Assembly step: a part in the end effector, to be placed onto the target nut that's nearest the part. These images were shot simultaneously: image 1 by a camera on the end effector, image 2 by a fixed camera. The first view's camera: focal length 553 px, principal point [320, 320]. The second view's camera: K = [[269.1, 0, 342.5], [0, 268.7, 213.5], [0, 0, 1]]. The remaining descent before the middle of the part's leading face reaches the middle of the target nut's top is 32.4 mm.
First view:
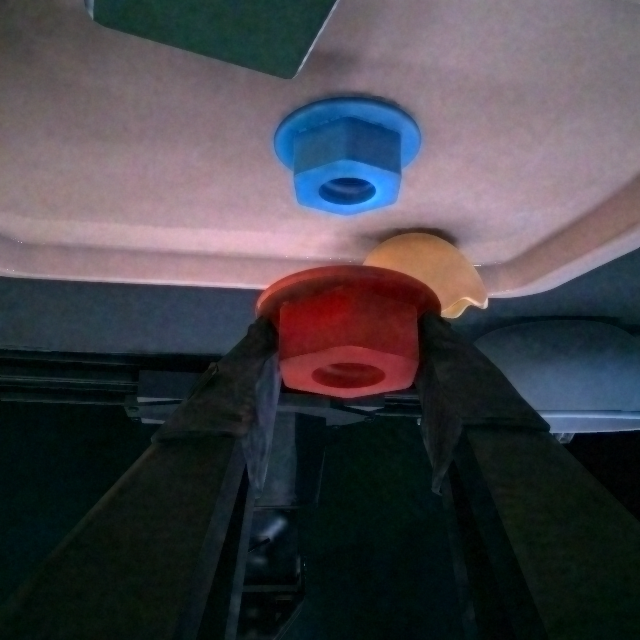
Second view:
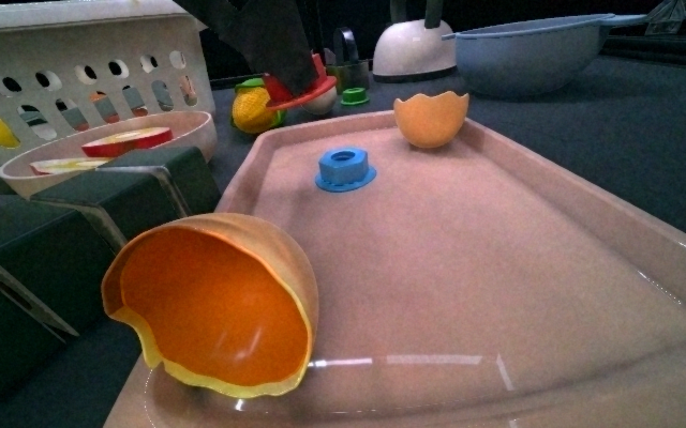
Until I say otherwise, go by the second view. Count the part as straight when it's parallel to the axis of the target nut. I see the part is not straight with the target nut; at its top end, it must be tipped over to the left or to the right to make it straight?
It must be tipped to the right.

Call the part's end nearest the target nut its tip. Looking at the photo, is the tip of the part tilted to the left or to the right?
To the right.

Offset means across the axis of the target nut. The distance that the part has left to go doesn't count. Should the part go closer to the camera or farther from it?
Farther

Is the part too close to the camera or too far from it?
Too close

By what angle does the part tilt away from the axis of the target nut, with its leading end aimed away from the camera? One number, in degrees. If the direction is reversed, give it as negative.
1
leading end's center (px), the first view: [347, 310]
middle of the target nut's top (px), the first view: [347, 192]
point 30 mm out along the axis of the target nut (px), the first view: [347, 318]
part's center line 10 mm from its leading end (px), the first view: [347, 359]
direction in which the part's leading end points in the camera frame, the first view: [0.02, -0.90, 0.44]
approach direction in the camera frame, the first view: [0.01, -0.97, 0.25]
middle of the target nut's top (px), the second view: [342, 155]
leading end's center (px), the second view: [301, 95]
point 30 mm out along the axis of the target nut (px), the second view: [335, 95]
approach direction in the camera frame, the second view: [0.12, 0.82, 0.56]
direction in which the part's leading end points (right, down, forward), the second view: [0.31, 0.76, 0.57]
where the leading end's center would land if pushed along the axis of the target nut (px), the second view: [314, 161]
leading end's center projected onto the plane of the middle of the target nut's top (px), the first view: [347, 156]
